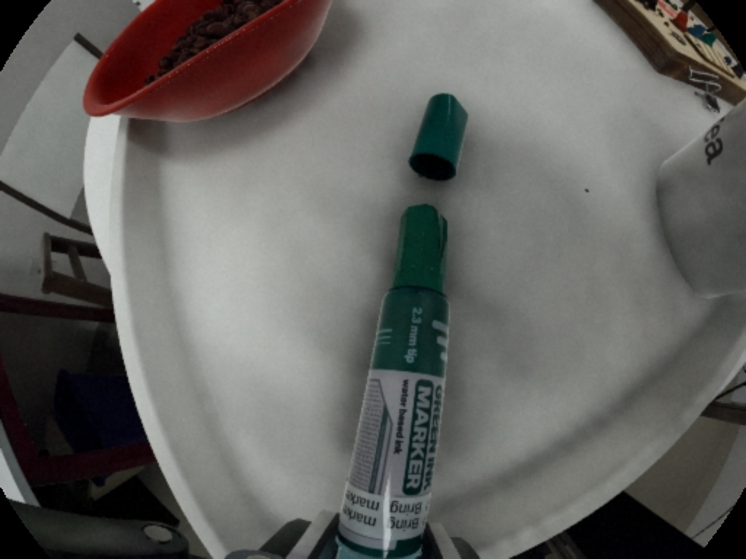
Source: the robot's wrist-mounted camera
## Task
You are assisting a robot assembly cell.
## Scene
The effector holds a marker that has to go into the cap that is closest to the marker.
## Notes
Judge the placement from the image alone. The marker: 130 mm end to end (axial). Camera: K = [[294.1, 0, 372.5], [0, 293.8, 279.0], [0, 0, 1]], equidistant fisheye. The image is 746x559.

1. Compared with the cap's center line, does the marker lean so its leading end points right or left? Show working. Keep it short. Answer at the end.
Leading end at (424, 218)
50 mm back along its center line: (407, 371)
If it were straight, that would be at (378, 364)
The difference has a component of 26.8 px right
At about 3.41 px/mm, that's 26.8 / 3.41 = 7.9 mm
Its rear end leans asin(7.9 / 50) = 9° that way, so its leading end points left
Answer: Left
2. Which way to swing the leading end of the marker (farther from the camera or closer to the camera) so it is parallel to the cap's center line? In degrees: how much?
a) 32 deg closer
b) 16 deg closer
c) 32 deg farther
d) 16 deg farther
b
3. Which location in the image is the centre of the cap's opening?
(431, 167)
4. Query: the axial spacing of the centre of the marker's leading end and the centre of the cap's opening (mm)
20.1
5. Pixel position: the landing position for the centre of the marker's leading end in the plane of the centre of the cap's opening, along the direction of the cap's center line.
(438, 169)
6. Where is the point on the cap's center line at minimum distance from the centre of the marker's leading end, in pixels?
(417, 216)
